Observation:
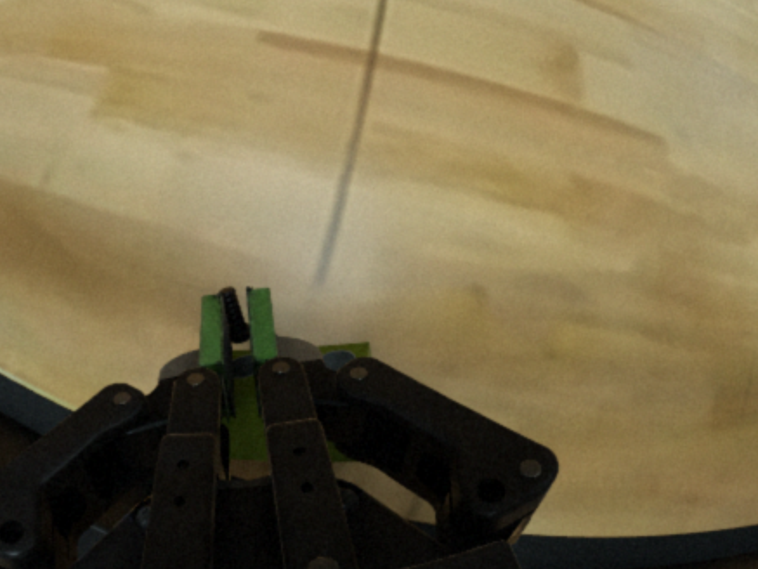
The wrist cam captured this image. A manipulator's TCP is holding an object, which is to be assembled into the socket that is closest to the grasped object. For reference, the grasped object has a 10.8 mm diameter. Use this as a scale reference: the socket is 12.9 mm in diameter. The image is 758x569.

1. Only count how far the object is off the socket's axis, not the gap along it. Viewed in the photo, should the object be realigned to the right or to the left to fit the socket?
Left

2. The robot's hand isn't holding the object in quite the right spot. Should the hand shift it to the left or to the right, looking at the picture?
It should shift it to the left.

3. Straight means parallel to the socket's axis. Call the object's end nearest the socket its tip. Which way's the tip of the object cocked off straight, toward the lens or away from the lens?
Toward

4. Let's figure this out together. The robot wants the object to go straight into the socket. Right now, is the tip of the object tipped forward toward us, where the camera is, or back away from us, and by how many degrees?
Forward toward us, 5 degrees.

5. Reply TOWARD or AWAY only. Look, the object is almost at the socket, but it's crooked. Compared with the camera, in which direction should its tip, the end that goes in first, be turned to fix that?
AWAY
